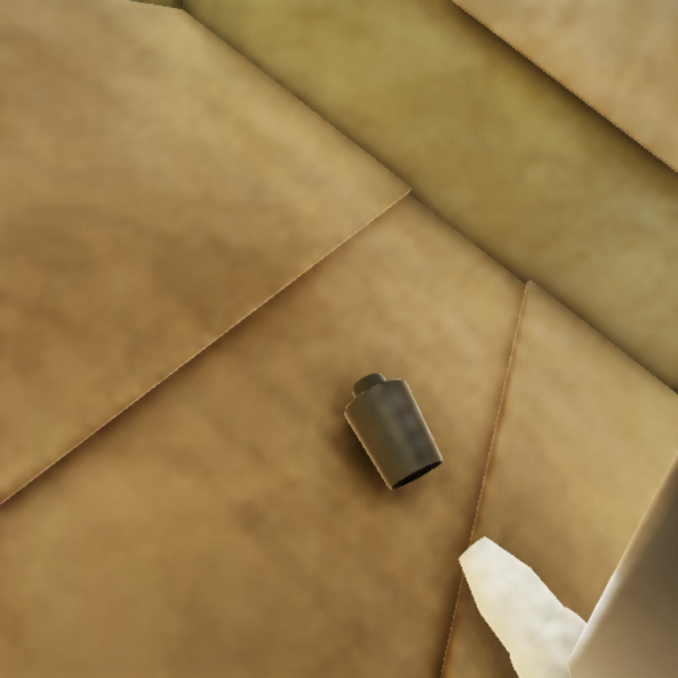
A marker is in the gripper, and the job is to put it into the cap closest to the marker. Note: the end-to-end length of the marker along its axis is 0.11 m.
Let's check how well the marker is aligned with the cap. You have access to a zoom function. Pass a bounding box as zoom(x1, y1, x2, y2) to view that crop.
zoom(270, 360, 580, 670)
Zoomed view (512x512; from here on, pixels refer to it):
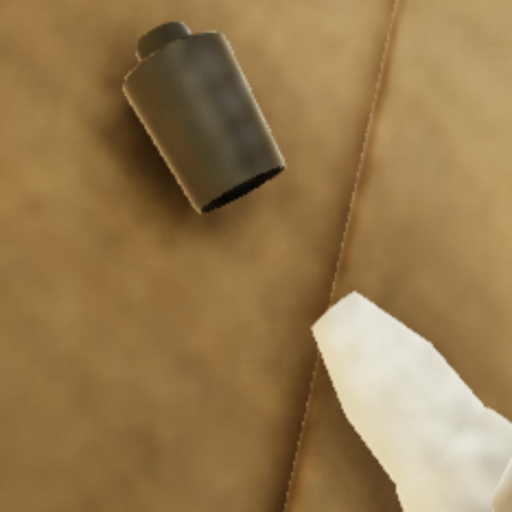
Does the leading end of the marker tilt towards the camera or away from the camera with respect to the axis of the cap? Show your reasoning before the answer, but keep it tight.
If it were straight, the marker would be seen about 93° from end-on
It's seen about 82° from end-on
Its tail end leans 93 - 82 = 11° towards the camera, so its leading end points away from the camera
So: Away
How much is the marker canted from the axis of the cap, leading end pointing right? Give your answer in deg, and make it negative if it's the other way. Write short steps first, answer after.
Leading end at [334, 311]
20 mm back along its center line: [450, 458]
If it were straight, that would be at [422, 470]
The difference has a component of 29.0 px right
At about 8.09 px/mm, that's 29.0 / 8.09 = 3.6 mm
Its tail end leans asin(3.6 / 20) = 10° that way, so its leading end points left
So: -10
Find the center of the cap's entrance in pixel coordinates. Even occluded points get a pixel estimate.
[241, 188]
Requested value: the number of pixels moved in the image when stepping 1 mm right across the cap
6.6
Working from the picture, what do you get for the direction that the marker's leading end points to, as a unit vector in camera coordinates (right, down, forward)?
[-0.52, -0.60, 0.60]
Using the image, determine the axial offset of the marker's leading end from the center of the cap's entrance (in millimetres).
20.0 mm
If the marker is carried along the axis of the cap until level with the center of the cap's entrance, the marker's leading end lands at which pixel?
[260, 177]
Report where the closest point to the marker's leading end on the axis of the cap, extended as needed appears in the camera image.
[313, 321]
